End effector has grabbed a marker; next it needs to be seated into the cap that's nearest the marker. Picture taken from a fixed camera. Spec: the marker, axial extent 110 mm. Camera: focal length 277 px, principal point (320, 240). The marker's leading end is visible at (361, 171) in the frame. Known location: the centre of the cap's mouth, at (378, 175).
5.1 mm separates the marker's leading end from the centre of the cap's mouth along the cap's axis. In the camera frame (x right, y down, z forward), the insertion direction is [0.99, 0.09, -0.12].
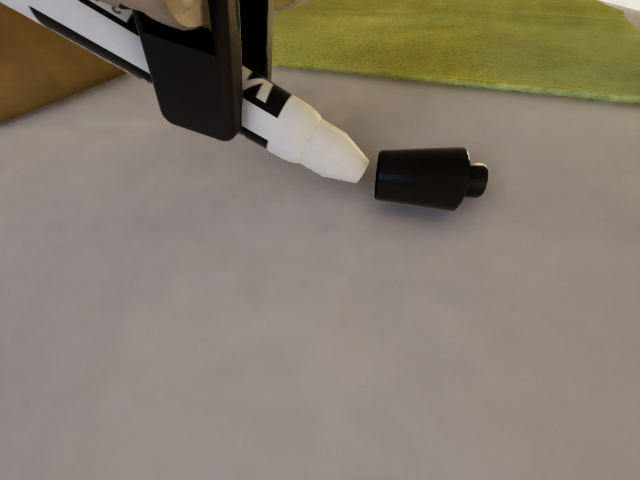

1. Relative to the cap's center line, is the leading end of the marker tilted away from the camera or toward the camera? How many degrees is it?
11° away

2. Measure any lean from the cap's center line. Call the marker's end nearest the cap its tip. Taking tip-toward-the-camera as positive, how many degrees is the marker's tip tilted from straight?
-11 degrees

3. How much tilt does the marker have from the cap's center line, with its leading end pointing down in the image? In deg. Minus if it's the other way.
26

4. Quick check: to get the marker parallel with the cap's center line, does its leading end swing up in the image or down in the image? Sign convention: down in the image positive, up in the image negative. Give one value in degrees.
-26

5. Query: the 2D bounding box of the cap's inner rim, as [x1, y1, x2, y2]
[375, 151, 381, 199]

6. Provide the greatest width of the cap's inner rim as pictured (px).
48

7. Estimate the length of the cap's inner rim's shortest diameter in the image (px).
3

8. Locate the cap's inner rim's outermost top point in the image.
(380, 150)

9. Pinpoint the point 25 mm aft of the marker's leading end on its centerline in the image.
(290, 129)

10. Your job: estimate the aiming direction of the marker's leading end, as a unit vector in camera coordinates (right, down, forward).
[0.87, 0.46, 0.16]

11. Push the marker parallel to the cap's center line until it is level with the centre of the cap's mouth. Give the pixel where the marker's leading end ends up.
(378, 172)

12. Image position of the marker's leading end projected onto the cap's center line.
(361, 174)

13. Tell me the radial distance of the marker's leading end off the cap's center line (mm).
1
